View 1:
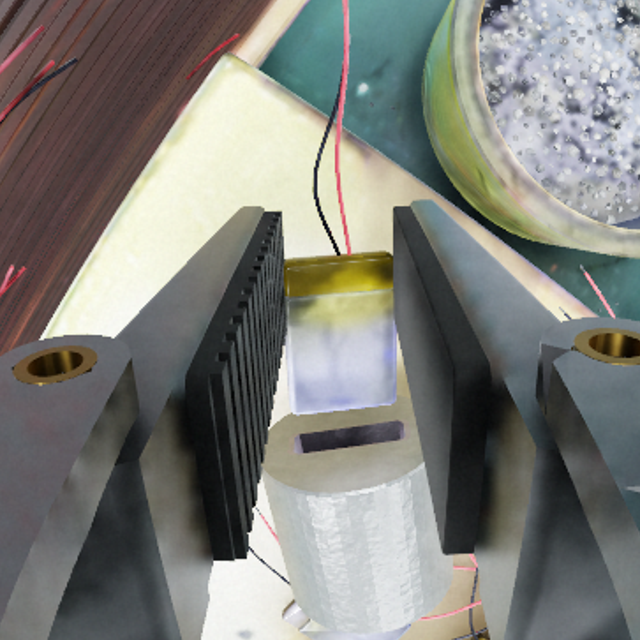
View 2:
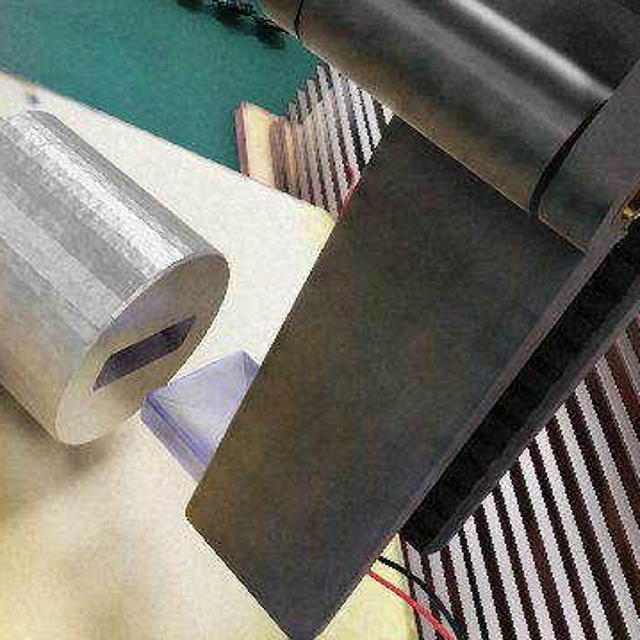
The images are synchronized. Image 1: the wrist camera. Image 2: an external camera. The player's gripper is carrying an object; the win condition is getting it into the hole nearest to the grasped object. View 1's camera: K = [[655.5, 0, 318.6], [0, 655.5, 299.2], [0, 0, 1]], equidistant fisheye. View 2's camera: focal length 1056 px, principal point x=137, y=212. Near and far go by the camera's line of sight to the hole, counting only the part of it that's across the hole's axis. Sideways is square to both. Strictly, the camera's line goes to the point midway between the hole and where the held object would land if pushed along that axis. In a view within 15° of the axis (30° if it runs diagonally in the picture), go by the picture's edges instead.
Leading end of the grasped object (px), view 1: x=342, y=404
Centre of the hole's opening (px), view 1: x=348, y=437
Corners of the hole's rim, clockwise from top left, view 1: x=294, y=434, x=402, y=419, x=406, y=439, x=293, y=454
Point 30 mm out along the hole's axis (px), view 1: x=324, y=294
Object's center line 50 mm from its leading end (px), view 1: x=334, y=134
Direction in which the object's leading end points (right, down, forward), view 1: [0.04, 0.94, 0.34]
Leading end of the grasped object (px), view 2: x=190, y=380
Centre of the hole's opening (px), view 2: x=146, y=351
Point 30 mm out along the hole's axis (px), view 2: x=300, y=491
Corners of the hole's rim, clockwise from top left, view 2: x=107, y=356, x=199, y=312, x=181, y=346, x=89, y=393
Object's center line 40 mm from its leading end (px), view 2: x=395, y=597
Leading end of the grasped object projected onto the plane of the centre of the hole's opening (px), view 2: x=150, y=343
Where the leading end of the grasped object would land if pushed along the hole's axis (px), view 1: x=348, y=441
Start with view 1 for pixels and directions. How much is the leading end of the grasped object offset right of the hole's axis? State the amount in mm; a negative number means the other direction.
0
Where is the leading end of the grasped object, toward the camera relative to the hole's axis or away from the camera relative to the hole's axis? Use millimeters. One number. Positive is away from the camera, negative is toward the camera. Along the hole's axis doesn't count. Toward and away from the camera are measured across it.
-2
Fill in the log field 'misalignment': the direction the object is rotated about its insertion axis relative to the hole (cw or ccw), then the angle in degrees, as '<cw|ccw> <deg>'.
ccw 9
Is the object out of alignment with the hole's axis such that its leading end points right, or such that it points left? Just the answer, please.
Left
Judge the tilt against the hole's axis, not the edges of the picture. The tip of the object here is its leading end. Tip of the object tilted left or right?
Left
